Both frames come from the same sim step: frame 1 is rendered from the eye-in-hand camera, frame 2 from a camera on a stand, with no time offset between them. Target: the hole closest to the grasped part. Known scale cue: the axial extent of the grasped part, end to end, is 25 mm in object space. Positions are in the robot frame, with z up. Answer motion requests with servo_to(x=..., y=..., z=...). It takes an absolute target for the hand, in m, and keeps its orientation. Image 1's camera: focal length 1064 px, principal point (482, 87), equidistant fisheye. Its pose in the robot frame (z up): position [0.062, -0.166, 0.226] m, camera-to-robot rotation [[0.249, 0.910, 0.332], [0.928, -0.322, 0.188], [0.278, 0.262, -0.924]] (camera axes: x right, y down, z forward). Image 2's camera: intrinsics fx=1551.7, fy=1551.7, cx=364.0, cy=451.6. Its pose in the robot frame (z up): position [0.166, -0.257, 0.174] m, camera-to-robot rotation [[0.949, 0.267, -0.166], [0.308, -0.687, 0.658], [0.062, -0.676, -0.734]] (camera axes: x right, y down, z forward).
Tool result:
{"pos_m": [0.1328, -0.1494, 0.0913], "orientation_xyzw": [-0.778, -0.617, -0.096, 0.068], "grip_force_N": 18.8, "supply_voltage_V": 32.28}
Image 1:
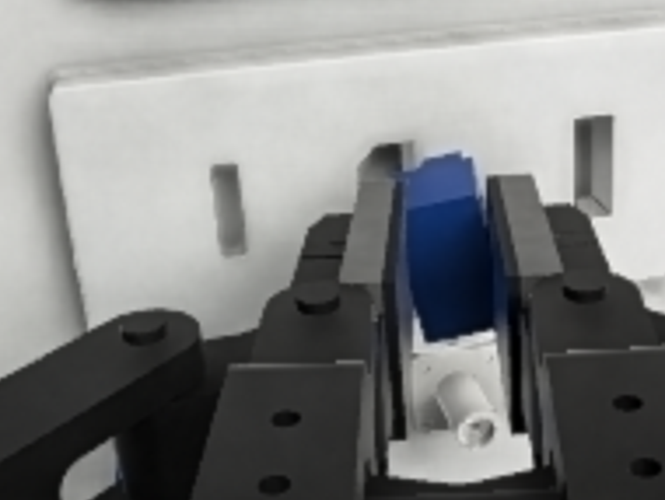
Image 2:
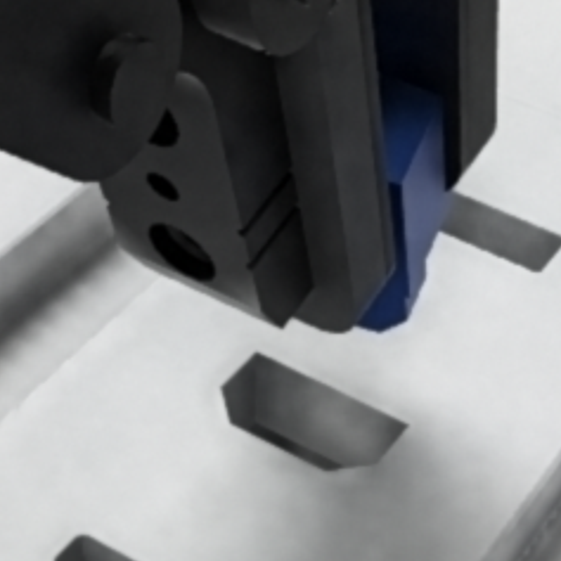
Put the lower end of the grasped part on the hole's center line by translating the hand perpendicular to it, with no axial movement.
servo_to(x=0.1328, y=-0.1575, z=0.0913)
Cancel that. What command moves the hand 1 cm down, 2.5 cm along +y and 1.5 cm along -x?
servo_to(x=0.1178, y=-0.1244, z=0.0813)
